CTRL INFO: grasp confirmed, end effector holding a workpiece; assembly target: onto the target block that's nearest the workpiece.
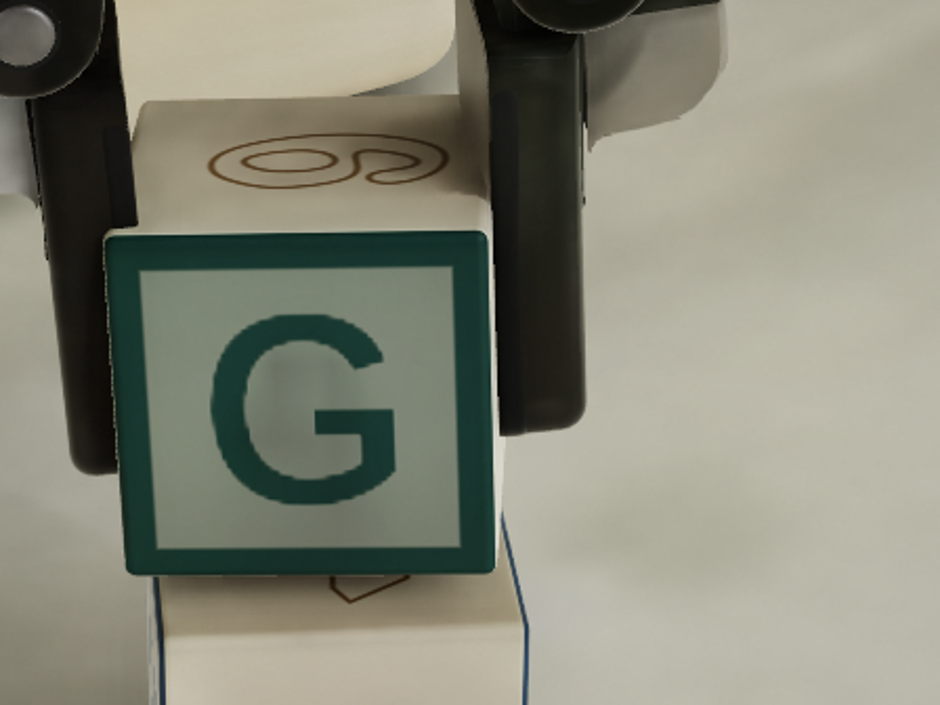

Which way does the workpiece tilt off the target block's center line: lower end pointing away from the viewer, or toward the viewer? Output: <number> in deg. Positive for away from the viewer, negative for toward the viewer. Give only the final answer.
-4

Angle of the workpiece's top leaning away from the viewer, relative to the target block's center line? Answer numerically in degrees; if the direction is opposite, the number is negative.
4

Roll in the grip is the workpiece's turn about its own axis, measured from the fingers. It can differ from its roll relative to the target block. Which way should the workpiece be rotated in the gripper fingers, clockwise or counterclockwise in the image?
Counterclockwise

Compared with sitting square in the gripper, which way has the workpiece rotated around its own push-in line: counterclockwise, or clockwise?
It has rotated clockwise, by 8 degrees.

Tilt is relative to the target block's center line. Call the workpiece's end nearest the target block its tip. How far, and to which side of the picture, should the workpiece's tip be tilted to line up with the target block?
2° to the left

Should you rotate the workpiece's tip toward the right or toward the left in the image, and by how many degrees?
Toward the left, 2°

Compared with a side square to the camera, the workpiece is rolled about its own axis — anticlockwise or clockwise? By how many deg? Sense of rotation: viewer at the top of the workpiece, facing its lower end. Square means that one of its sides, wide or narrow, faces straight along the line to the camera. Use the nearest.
5° clockwise

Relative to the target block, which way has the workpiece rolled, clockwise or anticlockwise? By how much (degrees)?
8° clockwise

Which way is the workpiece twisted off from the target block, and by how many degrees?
Clockwise, 8°

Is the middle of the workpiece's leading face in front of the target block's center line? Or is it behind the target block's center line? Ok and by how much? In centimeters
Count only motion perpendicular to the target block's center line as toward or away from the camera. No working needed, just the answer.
0.19 cm behind

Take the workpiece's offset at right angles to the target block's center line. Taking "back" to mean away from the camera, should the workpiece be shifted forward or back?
forward

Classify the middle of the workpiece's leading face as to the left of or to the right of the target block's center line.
left

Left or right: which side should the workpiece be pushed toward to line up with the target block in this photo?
right

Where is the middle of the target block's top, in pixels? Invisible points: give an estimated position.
(329, 538)

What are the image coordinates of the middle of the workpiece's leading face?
(321, 496)

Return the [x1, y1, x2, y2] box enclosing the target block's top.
[139, 441, 533, 642]

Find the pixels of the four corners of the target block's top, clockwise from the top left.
(139, 456), (491, 441), (533, 626), (156, 642)

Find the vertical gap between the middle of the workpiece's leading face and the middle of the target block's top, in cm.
0.29

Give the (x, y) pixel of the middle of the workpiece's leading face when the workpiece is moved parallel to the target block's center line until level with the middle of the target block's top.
(321, 527)

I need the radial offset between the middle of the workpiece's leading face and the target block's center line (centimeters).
0.20
